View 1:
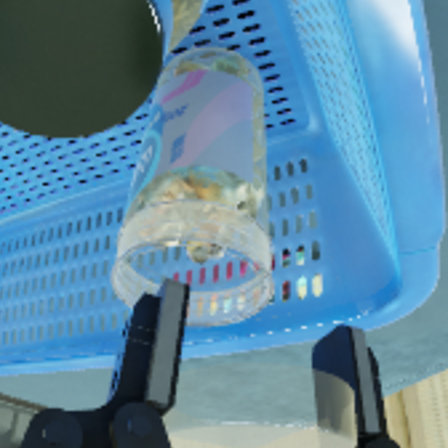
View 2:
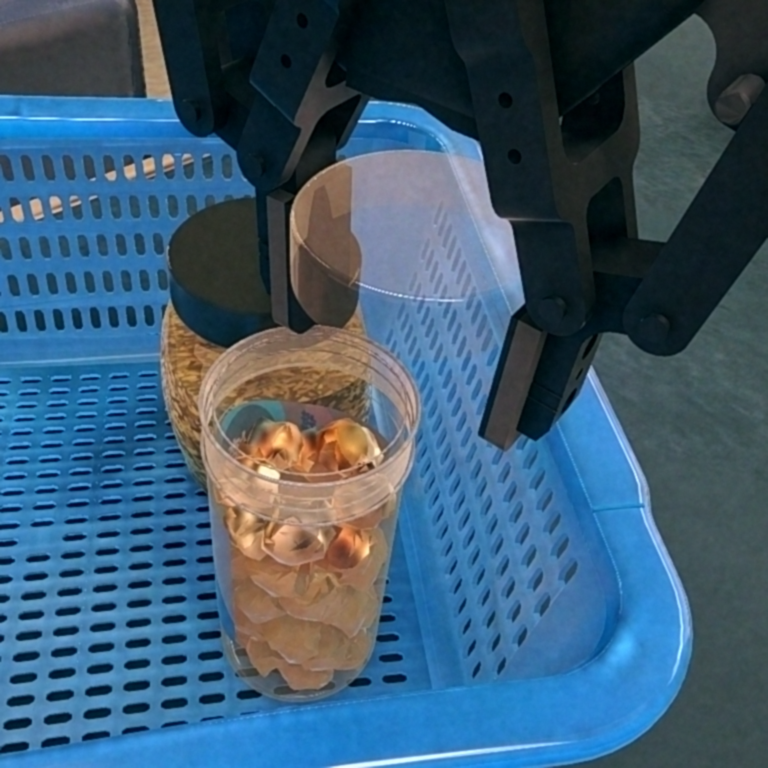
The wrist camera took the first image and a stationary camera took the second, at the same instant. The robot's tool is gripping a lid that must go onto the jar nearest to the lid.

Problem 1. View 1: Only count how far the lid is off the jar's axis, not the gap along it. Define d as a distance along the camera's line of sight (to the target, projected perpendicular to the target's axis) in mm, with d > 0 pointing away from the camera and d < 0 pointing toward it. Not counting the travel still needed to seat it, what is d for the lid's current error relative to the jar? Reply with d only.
-6
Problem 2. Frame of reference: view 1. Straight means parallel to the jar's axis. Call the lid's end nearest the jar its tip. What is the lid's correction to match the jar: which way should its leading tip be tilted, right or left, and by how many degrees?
Left, 2 degrees
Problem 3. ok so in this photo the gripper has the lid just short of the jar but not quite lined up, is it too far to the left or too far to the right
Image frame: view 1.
too far to the right
